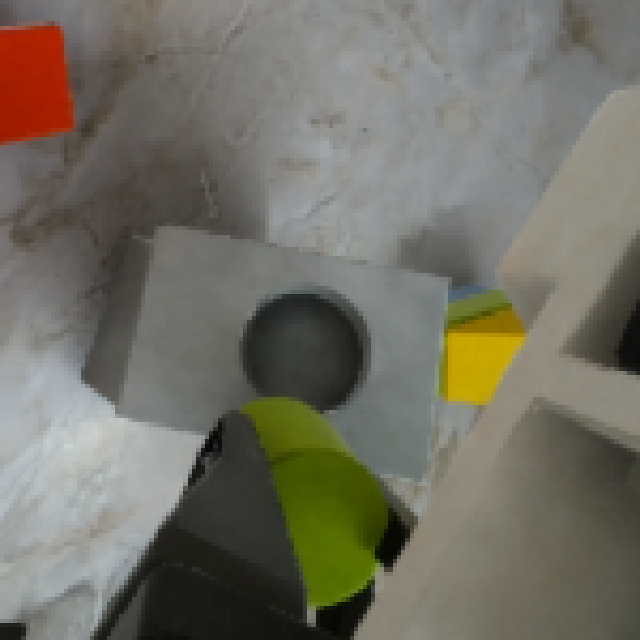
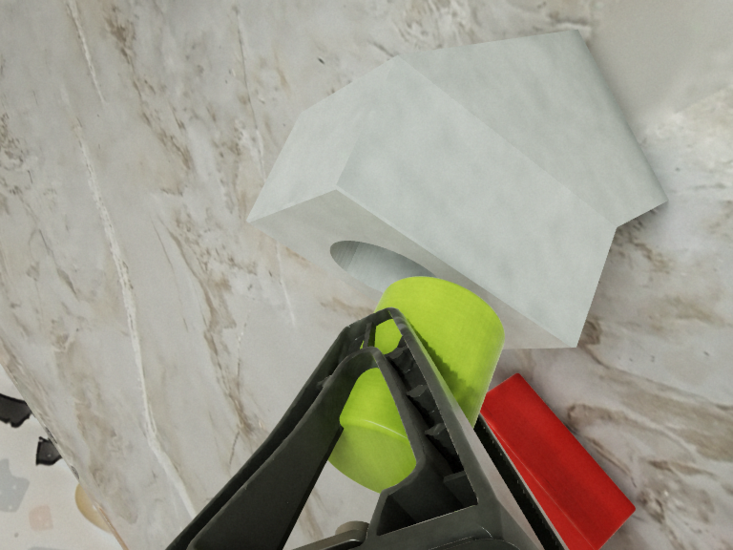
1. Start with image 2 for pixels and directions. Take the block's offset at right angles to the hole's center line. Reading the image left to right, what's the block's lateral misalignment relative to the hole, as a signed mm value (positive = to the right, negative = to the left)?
+15.8 mm
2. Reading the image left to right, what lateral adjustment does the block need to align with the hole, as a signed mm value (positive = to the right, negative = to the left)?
-15.8 mm
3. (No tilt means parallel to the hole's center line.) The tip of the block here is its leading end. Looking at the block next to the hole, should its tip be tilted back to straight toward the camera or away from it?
Its tip should be tilted back toward the camera.
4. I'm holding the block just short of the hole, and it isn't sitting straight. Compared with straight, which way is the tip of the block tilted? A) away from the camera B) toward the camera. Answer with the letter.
A
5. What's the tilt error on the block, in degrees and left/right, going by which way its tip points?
2° right
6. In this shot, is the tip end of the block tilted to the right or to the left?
It's tilted to the right.
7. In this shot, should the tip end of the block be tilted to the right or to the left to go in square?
It should be tilted to the left.
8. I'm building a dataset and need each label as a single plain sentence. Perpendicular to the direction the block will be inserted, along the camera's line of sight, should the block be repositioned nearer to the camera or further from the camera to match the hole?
It should be repositioned further from the camera.
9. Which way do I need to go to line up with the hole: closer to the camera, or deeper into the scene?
Deeper into the scene.
